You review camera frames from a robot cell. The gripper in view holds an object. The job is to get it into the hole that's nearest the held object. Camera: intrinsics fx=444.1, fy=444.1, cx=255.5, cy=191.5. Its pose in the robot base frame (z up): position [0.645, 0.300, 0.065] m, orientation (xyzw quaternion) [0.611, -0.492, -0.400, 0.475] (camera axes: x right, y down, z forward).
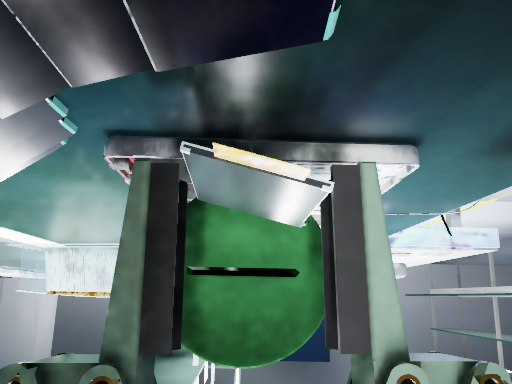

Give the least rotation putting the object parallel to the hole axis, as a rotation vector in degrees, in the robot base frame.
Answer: [0, -1, 0]
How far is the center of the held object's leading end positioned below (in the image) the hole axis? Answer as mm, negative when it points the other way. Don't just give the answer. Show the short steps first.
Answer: Leading end at [251, 211], hole at [243, 271]
Gap along the axis ≈ 5.9 mm
Pushed straight in, it lands at [251, 214]
Its miss has a component of 57.6 px toward the top of the picture
Scale that way ≈ 2.45 px/mm
Offset = 57.6 / 2.45 = 23.5 mm
So: -23.5
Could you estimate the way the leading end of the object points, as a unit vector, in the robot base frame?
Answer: [-0.99, -0.16, 0.01]
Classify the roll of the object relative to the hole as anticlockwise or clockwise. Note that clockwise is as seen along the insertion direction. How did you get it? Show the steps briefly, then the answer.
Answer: Across its leading end, its midline runs from [198, 197] to [305, 226]
Matched to the hole, that would run from [195, 210] to [306, 213]
So it's rolled about 14° clockwise
So: Clockwise
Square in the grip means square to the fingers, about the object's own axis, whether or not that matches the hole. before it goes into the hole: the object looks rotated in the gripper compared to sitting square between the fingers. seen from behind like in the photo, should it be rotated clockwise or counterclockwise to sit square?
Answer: counterclockwise
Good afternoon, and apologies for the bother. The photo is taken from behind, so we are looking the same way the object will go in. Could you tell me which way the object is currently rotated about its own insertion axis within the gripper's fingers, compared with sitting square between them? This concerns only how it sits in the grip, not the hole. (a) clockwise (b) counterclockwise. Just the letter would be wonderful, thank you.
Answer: a
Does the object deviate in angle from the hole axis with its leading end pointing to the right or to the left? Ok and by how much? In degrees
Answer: 0°
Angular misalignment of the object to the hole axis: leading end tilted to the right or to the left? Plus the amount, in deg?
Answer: 0°
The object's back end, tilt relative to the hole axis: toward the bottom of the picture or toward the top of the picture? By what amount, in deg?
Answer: 1° up
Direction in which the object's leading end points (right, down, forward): [-0.04, 0.24, 0.97]
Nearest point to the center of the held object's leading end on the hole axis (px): [243, 271]
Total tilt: 1°
